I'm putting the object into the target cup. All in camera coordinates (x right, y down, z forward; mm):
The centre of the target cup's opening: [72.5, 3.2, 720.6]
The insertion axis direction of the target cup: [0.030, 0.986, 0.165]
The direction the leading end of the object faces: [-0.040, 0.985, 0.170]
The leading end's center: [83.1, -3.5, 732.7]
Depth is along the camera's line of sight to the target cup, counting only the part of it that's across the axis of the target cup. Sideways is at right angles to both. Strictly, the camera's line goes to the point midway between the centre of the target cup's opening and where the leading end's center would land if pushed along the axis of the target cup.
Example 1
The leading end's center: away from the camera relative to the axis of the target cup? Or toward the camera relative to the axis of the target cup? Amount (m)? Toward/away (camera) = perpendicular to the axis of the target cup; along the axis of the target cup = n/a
away, 0.014 m

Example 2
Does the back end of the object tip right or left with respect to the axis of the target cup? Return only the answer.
right

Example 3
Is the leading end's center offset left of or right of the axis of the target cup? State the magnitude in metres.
right, 0.009 m
